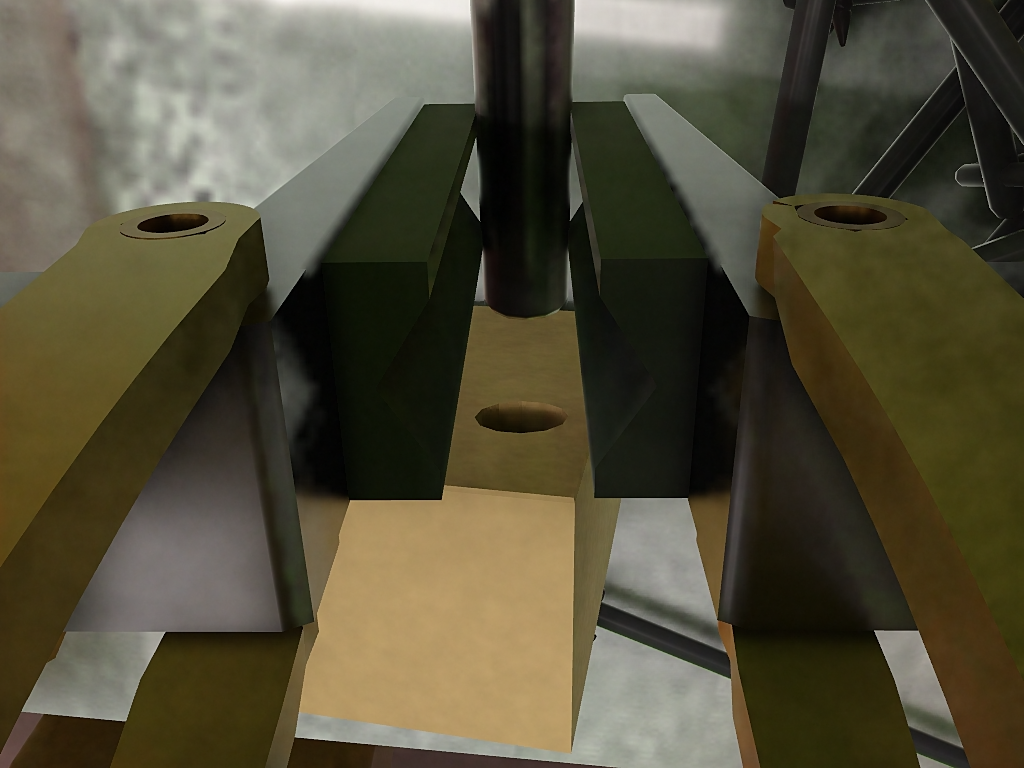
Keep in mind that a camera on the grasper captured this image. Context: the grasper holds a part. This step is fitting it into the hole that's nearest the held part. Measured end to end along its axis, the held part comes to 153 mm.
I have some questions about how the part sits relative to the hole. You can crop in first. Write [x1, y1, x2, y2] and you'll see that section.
[260, 10, 760, 510]
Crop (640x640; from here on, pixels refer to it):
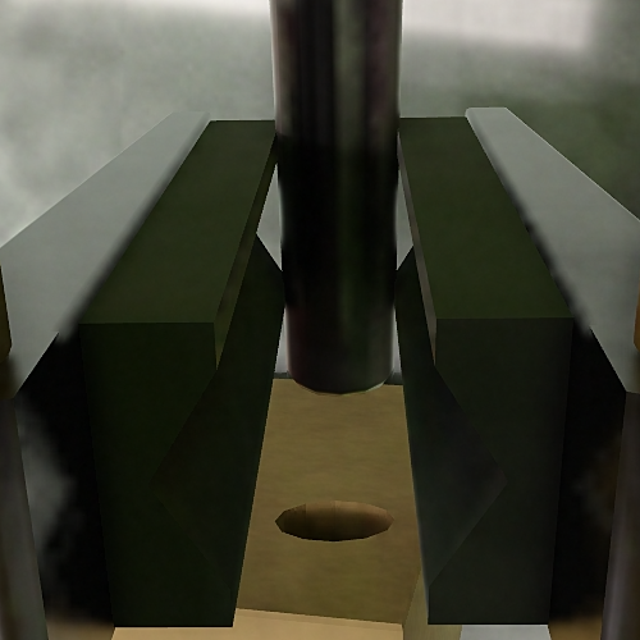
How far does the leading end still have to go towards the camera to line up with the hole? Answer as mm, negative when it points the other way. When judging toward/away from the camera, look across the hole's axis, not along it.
2
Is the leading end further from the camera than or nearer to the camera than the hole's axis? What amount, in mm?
Further, 2 mm
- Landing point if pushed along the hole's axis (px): (341, 514)
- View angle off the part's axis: 56°
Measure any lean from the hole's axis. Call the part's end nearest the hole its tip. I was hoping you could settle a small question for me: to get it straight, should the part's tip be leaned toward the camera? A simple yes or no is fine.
Yes
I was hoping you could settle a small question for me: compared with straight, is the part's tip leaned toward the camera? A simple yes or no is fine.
No
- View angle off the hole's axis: 64°
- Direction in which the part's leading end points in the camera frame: [0.02, 0.78, 0.62]
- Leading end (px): (340, 377)
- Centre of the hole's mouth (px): (334, 520)
